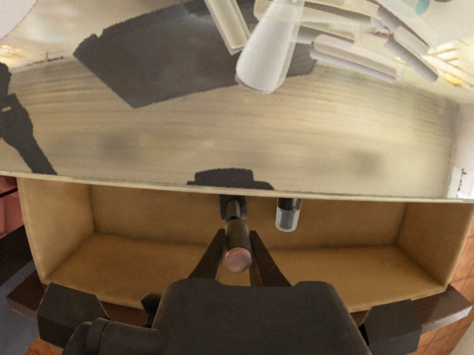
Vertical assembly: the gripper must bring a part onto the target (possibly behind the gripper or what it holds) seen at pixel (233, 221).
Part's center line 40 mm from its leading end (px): (238, 256)
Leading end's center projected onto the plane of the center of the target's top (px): (235, 217)
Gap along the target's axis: 24.5 mm
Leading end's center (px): (236, 229)

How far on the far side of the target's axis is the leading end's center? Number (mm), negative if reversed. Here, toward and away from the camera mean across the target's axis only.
-3.7

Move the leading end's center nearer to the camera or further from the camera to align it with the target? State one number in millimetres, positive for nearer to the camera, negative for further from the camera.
-3.7

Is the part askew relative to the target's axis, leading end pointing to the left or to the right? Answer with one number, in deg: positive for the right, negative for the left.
-1

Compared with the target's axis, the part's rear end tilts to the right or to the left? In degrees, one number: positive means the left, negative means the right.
-1
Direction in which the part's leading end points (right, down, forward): [-0.03, -0.20, 0.98]
